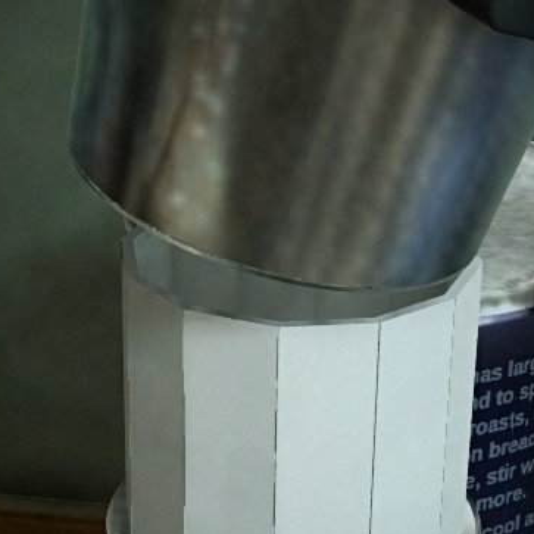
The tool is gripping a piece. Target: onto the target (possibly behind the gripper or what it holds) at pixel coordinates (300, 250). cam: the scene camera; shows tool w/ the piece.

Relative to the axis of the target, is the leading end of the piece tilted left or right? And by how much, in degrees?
Left, 14°
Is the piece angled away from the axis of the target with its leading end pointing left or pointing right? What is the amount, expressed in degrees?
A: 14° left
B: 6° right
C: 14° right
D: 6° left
A
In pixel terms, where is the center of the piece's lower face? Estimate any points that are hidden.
(275, 184)
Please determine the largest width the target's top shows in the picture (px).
360 px
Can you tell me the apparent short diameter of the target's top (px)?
140 px
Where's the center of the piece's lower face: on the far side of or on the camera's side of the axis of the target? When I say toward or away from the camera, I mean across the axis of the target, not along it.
Camera's side
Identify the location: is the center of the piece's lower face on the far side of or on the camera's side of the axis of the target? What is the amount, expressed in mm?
Camera's side, 5.6 mm
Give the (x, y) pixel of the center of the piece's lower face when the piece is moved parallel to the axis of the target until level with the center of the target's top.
(273, 268)
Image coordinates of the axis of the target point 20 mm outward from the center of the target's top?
(304, 88)
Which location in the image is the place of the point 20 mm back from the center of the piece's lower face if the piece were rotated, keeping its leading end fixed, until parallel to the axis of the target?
(278, 11)
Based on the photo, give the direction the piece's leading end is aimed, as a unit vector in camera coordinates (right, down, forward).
[-0.26, 0.85, 0.45]
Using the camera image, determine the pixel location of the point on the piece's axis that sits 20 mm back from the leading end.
(323, 20)
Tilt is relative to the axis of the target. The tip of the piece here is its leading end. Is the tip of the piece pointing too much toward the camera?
No
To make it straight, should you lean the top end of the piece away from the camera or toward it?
away
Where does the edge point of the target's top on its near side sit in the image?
(300, 327)
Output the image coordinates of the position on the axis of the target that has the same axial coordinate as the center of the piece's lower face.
(302, 168)
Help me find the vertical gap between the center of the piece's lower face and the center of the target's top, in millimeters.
10.4 mm
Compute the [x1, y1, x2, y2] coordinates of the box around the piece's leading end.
[66, 91, 478, 294]
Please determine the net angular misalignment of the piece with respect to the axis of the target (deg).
14°
